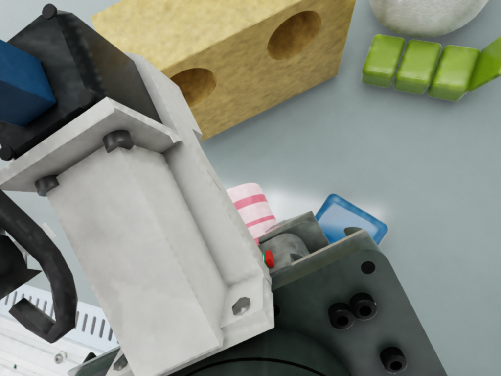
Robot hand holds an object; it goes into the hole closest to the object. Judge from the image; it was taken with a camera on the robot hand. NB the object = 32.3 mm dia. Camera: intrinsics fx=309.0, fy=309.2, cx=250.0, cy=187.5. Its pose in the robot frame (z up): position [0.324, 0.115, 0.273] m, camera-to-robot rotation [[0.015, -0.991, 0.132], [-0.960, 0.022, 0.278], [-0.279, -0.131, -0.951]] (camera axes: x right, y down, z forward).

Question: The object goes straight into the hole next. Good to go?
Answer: Yes. It's lined up and straight, so slide it straight in.
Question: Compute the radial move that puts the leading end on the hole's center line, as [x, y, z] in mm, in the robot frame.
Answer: [0.9, -1.9, 1.2]
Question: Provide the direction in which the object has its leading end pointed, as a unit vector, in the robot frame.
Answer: [0.90, 0.44, -0.02]
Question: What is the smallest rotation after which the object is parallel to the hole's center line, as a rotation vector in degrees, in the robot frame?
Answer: [1, -1, 1]
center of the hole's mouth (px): [189, 89]
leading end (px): [233, 194]
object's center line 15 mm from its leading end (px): [243, 217]
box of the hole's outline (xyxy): [159, 67, 216, 108]
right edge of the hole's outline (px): [216, 77]
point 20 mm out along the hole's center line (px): [200, 115]
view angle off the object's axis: 74.8°
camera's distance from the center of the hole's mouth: 21.2 cm
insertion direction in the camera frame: [-0.42, -0.88, 0.24]
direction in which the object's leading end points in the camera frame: [-0.40, -0.88, 0.26]
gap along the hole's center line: 75 mm
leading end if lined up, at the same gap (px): [236, 192]
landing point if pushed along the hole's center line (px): [187, 92]
